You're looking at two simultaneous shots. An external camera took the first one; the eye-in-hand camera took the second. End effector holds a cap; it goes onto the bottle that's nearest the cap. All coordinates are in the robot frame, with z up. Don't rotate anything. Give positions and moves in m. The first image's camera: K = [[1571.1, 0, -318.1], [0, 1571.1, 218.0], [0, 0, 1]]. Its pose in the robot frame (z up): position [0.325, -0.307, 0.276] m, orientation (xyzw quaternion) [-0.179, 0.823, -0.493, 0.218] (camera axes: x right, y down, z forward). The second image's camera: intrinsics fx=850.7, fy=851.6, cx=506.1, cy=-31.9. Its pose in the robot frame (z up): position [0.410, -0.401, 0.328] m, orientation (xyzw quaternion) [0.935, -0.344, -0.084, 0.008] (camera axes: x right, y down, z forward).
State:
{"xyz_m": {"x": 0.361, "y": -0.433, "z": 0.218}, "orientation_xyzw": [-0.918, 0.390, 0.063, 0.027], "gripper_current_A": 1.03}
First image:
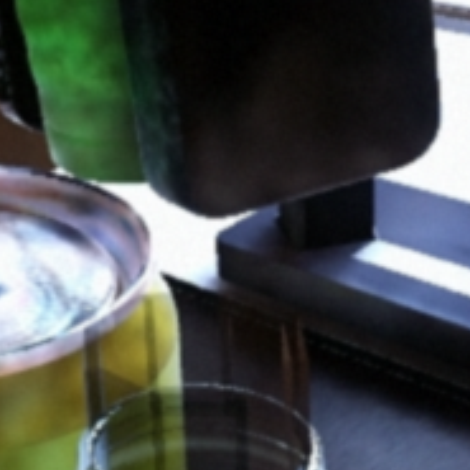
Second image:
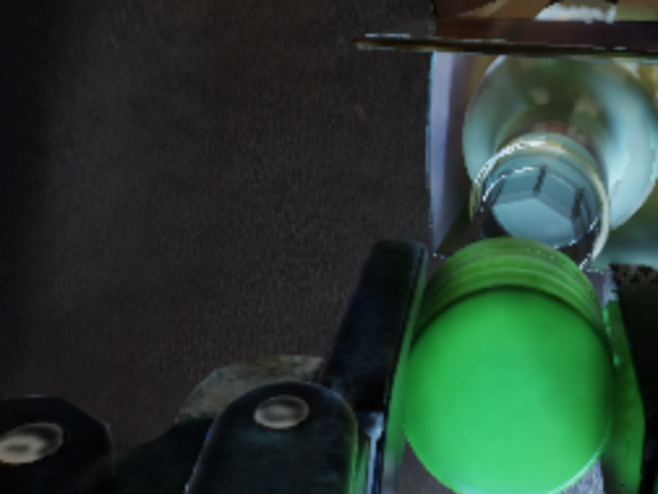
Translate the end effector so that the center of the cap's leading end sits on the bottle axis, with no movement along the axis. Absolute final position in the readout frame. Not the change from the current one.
{"x": 0.362, "y": -0.431, "z": 0.218}
